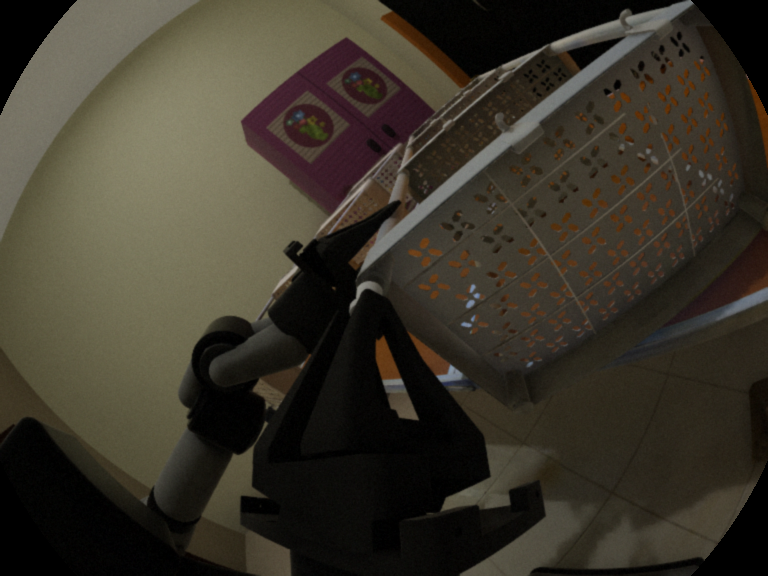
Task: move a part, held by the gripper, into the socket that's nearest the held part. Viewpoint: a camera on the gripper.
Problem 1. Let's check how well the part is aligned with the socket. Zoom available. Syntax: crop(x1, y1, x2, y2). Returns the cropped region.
crop(320, 230, 420, 330)
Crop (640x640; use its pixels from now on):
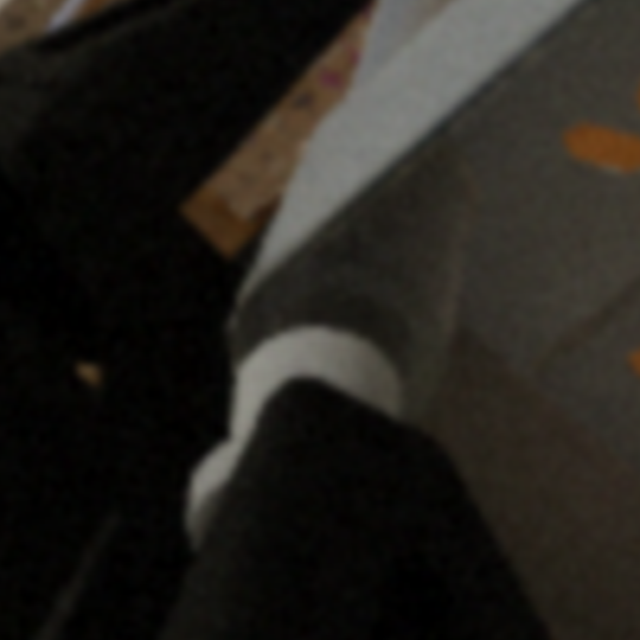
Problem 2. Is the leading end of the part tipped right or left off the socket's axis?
Left
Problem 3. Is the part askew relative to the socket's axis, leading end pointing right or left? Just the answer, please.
Left
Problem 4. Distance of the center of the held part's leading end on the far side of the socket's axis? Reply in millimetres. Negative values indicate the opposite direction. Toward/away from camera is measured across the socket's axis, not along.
-9.0
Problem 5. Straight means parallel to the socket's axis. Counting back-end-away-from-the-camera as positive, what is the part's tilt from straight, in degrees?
11 degrees
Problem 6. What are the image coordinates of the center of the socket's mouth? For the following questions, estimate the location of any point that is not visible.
[341, 354]
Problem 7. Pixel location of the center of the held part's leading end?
[317, 379]
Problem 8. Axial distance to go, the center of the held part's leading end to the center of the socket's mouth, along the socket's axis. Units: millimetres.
16.4 mm
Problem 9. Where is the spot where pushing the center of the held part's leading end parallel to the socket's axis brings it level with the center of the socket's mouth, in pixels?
[346, 269]
